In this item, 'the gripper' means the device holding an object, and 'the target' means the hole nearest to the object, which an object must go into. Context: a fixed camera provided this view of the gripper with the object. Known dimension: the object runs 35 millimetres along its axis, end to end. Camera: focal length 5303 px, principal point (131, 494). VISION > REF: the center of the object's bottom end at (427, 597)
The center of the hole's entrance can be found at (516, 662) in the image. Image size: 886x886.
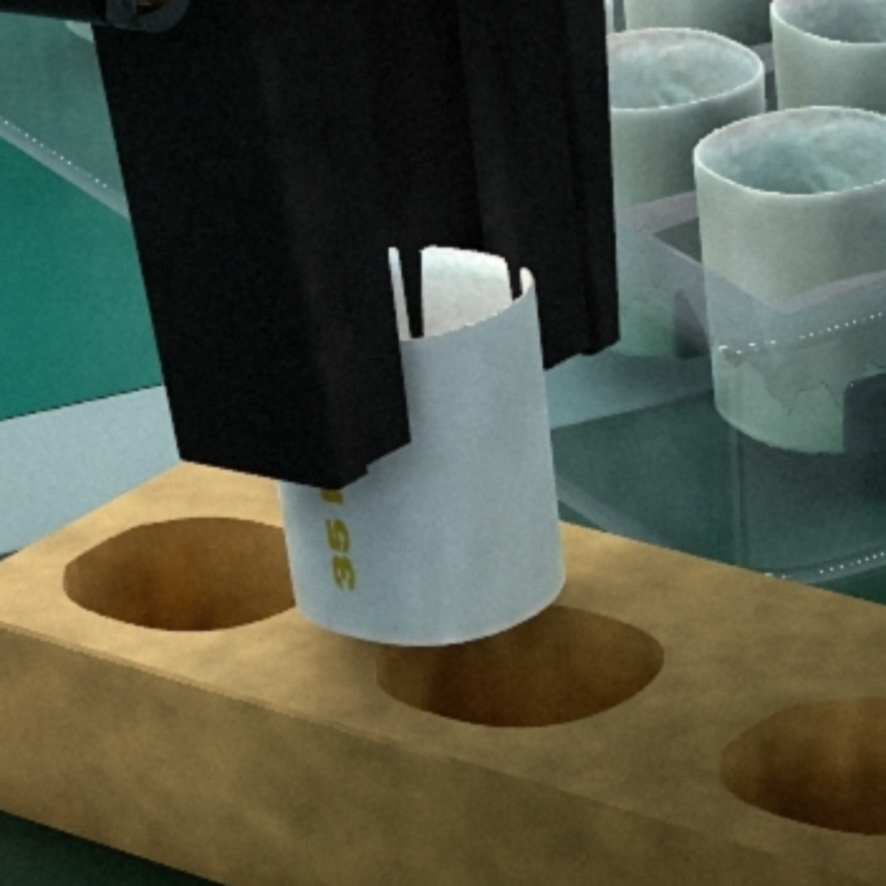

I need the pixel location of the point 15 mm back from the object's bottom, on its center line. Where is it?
(411, 469)
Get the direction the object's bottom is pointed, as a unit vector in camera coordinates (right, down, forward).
[0.14, 0.92, 0.37]
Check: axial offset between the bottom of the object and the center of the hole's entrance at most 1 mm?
No
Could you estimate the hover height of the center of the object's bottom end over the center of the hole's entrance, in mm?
7.0 mm
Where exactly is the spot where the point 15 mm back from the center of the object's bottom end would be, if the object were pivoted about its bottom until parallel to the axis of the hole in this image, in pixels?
(416, 471)
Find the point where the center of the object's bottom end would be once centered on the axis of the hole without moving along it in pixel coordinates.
(511, 604)
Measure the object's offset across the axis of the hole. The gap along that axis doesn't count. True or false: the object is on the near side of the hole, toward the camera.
False
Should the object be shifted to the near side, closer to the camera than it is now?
Yes
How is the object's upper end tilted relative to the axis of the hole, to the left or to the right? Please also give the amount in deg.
Left, 2 deg
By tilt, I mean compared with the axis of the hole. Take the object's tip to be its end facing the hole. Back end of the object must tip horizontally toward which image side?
Right
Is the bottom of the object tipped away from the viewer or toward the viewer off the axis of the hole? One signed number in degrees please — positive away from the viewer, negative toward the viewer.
-2
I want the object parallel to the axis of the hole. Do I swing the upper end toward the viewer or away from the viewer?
Toward
